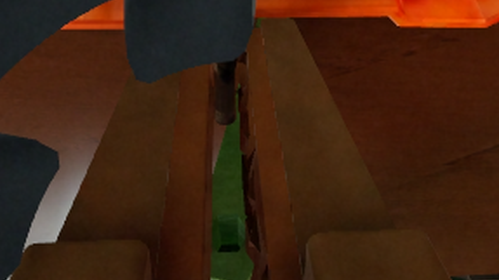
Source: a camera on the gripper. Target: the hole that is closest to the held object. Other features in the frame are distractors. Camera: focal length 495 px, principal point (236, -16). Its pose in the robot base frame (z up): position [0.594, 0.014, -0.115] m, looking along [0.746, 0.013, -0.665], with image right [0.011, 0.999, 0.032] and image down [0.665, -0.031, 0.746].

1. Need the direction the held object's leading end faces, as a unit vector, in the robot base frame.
[0.91, -0.02, 0.42]

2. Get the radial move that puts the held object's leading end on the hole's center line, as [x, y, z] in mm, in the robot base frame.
[0.0, -0.3, 8.5]

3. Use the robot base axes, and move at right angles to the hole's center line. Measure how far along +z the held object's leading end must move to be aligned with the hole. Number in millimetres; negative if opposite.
+8.5

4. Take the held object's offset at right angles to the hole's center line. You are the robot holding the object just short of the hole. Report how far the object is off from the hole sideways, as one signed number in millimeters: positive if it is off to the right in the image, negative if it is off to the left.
+0.7 mm

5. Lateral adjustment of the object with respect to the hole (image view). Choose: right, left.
Left

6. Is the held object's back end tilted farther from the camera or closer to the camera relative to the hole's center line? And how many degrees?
24 deg farther

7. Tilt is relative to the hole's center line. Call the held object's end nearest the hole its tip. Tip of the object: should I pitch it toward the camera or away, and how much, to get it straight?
Away, 24°

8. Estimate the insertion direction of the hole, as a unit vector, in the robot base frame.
[1.00, 0.00, 0.00]

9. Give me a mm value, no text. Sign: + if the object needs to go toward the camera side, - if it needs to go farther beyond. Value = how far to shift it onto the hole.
8.5

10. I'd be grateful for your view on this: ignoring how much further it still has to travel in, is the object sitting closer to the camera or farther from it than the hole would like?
farther
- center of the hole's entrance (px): (227, 232)
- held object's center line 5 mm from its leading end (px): (224, 88)
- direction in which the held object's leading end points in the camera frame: [0.01, 0.92, 0.40]
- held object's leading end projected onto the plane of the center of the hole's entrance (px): (228, 175)
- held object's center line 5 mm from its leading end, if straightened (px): (224, 101)
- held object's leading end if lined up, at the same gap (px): (224, 186)
